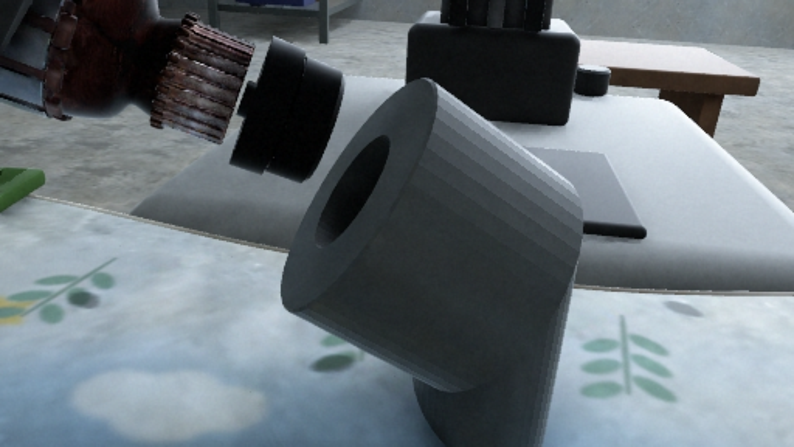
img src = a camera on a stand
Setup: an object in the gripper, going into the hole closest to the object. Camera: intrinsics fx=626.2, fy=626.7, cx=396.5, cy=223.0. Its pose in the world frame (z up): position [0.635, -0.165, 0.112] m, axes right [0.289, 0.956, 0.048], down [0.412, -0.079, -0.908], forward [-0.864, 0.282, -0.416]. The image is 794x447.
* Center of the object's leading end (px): [325, 129]
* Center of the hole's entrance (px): [351, 190]
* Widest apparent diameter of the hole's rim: 131 px
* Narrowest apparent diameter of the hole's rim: 34 px
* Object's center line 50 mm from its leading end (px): [89, 39]
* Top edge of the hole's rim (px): [386, 135]

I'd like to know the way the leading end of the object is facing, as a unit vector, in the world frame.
[0.14, 0.92, -0.36]

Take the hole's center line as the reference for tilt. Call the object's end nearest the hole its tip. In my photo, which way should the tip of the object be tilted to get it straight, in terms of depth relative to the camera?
Away from the camera

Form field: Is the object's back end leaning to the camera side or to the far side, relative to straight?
The back end leans 3° to the far side.

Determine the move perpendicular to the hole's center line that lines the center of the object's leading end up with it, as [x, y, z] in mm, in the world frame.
[2.0, -4.8, -6.7]
